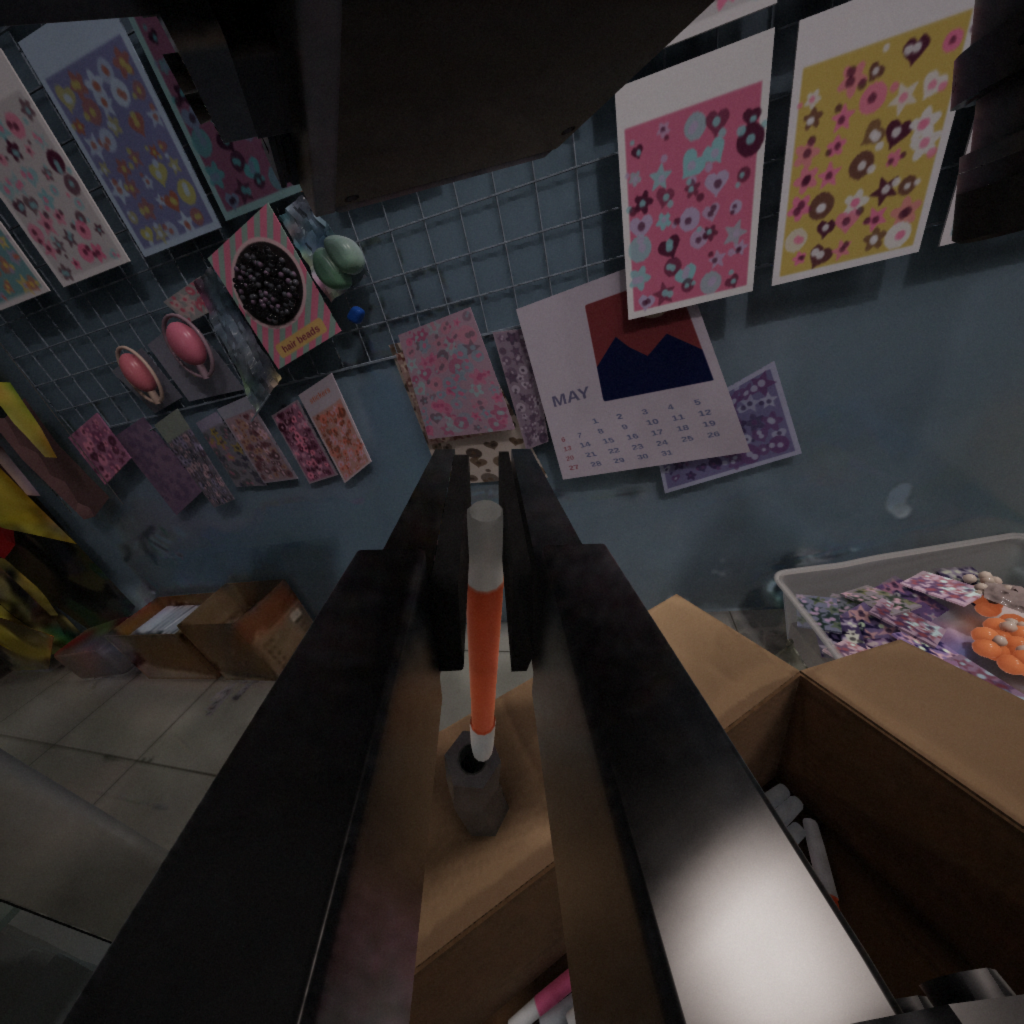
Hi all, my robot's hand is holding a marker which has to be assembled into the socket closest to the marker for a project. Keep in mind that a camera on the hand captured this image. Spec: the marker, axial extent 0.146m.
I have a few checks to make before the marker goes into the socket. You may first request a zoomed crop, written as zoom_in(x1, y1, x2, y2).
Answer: zoom_in(410, 690, 560, 840)
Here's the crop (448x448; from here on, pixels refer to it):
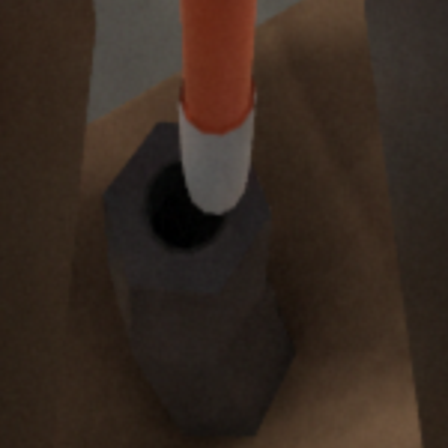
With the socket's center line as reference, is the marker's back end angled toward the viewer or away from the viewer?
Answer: toward
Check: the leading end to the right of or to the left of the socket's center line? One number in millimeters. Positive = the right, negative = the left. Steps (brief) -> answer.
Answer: Leading end at [216, 182], socket at [187, 202]
Gap along the axis ≈ 18.0 mm
Pushed straight in, it lands at [214, 234]
Its miss has a component of 28.3 px to the right
Scale that way ≈ 6.28 px/mm
Offset = 28.3 / 6.28 = 4.5 mm
Answer: 4.5
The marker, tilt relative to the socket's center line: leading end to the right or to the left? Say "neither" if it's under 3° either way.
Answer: neither
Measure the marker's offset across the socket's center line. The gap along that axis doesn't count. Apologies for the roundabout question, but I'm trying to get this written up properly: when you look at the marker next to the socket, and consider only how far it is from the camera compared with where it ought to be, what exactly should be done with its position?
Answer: Move it farther from the camera
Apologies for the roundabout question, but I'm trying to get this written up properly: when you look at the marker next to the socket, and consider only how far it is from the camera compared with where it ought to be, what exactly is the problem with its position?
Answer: It's too close to the camera
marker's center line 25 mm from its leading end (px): [217, 129]
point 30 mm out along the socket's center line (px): [187, 110]
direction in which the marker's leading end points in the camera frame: [-0.06, 0.73, 0.68]
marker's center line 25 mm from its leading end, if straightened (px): [219, 98]
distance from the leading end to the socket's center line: 6.5 mm
